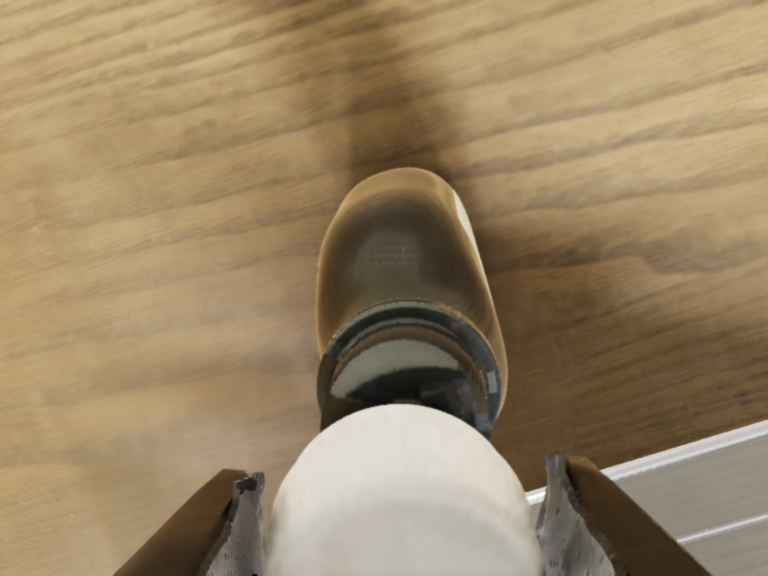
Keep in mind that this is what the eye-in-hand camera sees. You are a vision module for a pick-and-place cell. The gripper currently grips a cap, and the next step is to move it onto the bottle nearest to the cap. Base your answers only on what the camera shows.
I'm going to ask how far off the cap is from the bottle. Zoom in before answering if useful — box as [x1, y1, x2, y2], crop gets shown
[200, 226, 550, 576]
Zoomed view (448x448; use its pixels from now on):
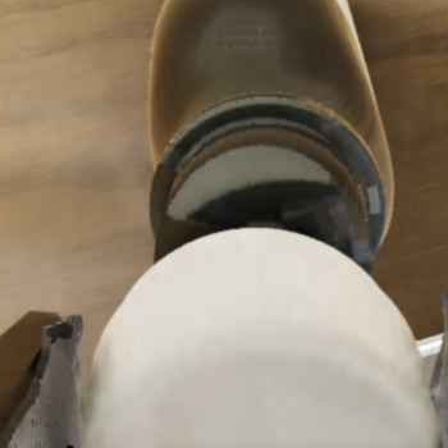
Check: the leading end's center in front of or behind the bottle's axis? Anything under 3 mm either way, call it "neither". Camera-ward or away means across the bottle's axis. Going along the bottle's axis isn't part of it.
Behind
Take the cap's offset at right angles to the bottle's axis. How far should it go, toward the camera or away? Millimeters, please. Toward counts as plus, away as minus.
+3.8 mm
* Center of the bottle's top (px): [262, 262]
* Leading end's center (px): [255, 367]
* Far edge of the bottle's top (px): [254, 361]
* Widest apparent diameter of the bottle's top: 220 px
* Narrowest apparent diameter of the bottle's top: 199 px
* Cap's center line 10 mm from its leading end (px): [258, 421]
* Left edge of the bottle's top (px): [152, 253]
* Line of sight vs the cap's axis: 27°
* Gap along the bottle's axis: 15.6 mm
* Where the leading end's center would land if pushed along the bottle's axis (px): [260, 294]
